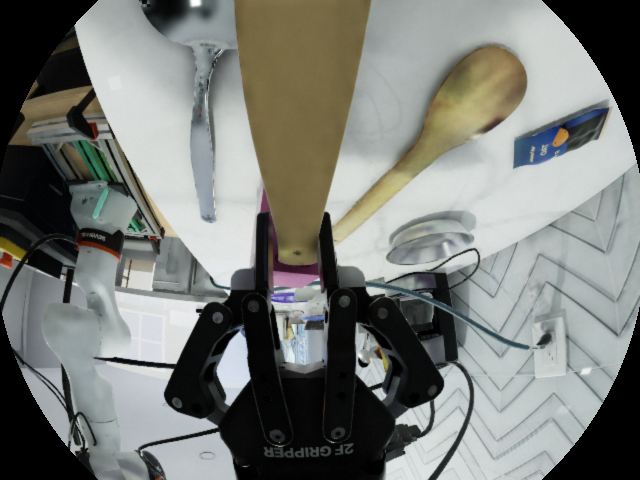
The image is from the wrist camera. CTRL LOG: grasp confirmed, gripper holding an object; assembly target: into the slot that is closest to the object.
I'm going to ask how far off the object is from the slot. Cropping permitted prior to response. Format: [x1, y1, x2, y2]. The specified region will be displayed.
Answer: [200, 110, 410, 320]
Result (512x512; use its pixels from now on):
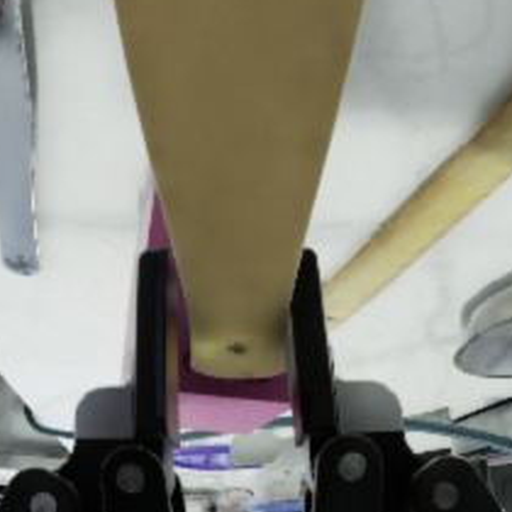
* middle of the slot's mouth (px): (229, 365)
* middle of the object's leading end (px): (239, 368)
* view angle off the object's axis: 17°
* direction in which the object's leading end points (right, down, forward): [-0.08, 0.37, 0.92]
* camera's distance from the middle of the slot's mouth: 15.8 cm
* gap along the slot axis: 9.9 mm
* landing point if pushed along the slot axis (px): (229, 378)
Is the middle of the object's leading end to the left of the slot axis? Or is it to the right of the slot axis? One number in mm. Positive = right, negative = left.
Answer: -0.1
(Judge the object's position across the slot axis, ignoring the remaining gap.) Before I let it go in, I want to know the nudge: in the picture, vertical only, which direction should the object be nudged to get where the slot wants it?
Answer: Up
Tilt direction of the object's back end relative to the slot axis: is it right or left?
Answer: left
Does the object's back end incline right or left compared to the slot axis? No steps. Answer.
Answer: left
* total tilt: 18°
